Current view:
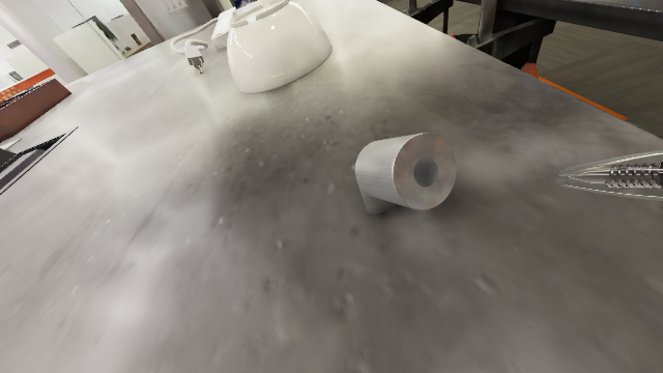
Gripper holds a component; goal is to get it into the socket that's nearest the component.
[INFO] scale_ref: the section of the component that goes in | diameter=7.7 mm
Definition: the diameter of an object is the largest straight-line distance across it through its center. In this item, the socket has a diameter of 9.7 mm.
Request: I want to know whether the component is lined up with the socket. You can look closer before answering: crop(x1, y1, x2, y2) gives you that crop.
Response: crop(393, 20, 663, 290)
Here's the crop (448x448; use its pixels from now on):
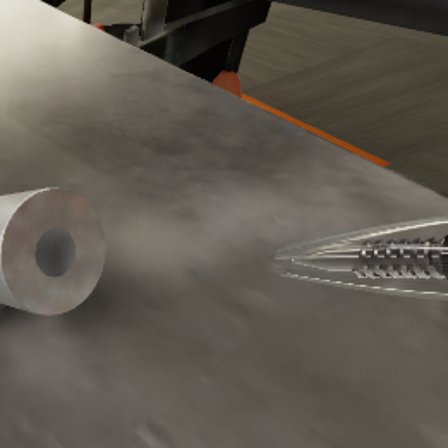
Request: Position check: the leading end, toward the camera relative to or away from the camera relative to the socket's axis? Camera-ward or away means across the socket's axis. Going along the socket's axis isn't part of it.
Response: away
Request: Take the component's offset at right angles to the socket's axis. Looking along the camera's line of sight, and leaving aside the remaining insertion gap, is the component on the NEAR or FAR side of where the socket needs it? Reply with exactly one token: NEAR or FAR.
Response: FAR
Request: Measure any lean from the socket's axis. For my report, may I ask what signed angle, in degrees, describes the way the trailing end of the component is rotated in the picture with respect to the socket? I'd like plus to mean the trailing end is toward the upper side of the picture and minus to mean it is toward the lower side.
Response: +5°
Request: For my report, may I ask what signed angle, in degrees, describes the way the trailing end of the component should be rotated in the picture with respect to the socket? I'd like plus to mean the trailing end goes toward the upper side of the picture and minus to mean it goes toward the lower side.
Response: -5°
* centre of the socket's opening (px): (55, 252)
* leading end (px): (283, 260)
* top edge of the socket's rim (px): (58, 228)
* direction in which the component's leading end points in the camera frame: [-0.36, -0.01, 0.93]
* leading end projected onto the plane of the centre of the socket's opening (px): (65, 249)
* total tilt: 6°
